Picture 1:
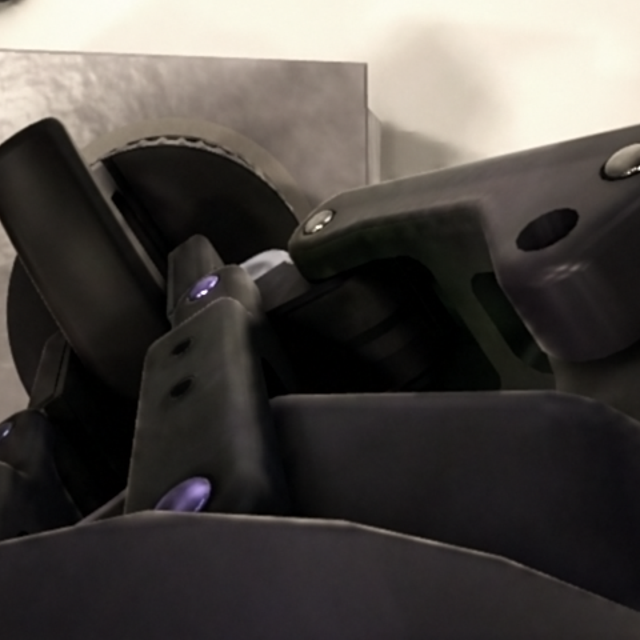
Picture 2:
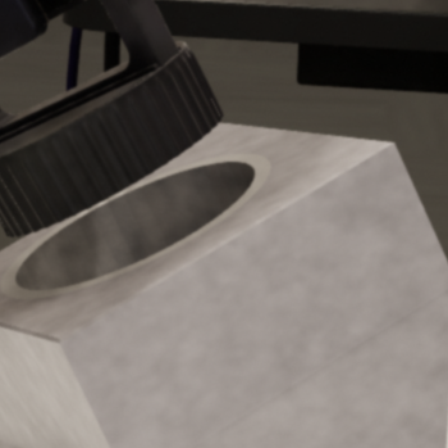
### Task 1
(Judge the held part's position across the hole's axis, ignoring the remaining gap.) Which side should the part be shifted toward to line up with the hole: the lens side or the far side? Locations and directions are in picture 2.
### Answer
the far side
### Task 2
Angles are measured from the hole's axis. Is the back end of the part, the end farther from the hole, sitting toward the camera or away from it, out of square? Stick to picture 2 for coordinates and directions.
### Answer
Away from it
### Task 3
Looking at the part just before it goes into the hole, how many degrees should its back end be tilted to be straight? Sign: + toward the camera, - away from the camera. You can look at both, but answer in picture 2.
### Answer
+6.0°
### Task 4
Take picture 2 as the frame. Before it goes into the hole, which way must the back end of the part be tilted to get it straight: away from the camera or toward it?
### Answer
The back end must be tilted 6.0° toward the camera.
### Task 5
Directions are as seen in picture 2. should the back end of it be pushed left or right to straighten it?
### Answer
right
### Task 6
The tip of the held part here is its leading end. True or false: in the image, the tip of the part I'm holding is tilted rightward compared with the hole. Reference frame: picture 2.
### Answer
True
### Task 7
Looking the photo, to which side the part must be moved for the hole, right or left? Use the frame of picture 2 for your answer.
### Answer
Left
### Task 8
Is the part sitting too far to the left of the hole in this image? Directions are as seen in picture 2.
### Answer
No
